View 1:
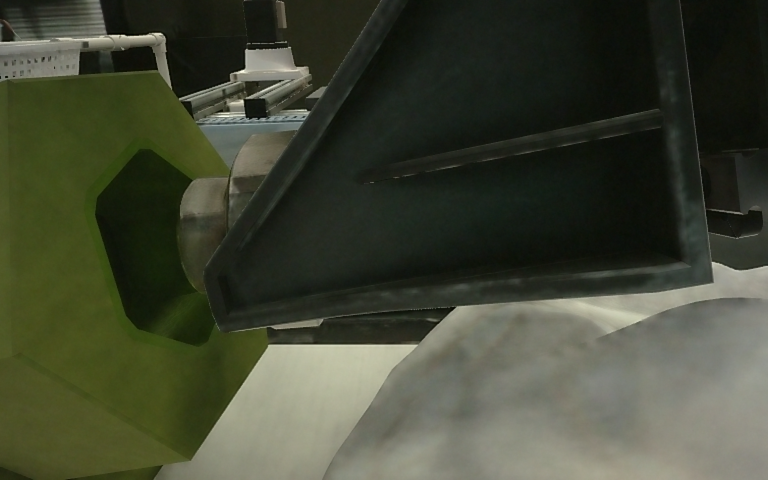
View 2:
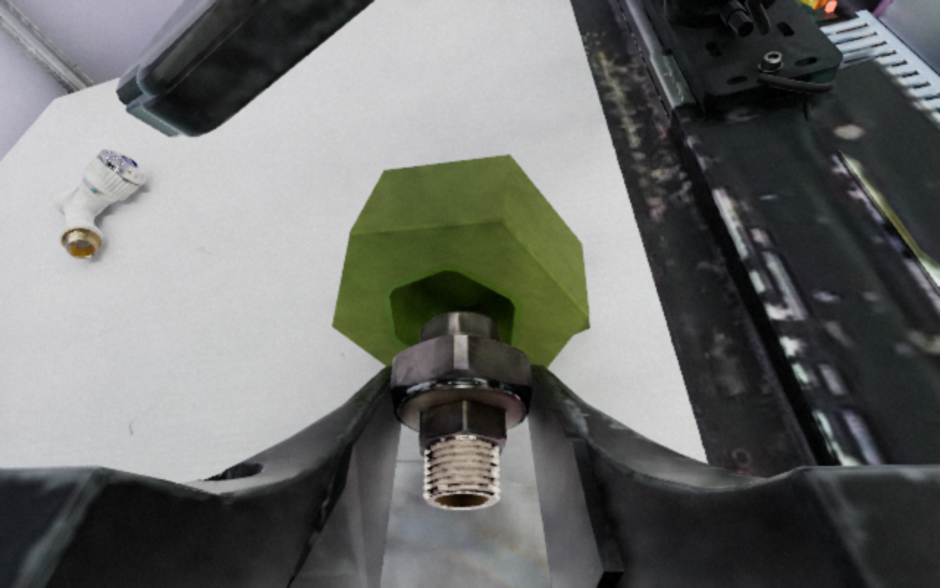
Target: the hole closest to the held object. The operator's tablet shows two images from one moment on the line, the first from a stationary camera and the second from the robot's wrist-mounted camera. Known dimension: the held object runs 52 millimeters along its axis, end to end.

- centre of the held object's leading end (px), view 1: (201, 239)
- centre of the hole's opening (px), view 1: (174, 248)
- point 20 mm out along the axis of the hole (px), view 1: (254, 227)
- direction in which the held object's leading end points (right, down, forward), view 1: [-0.99, 0.09, 0.08]
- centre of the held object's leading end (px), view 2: (461, 332)
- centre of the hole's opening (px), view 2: (452, 322)
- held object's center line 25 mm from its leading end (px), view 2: (461, 404)
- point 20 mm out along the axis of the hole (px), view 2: (442, 369)
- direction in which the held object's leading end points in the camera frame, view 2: [-0.01, -0.79, 0.62]
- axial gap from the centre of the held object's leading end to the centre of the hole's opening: 5 mm
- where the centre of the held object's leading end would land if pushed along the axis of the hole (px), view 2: (463, 322)
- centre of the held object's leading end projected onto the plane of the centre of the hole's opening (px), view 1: (183, 243)

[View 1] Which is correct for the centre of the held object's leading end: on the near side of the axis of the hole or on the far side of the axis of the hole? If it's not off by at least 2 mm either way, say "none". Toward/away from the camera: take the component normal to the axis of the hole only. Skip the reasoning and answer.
far side

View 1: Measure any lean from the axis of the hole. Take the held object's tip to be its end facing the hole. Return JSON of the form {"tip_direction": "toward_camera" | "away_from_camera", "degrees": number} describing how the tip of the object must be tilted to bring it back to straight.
{"tip_direction": "away_from_camera", "degrees": 8}

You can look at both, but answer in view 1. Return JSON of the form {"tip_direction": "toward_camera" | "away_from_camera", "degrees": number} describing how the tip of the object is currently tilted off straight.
{"tip_direction": "toward_camera", "degrees": 8}

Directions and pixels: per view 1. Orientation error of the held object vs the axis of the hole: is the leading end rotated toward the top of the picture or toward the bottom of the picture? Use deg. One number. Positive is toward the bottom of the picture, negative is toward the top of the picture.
-9
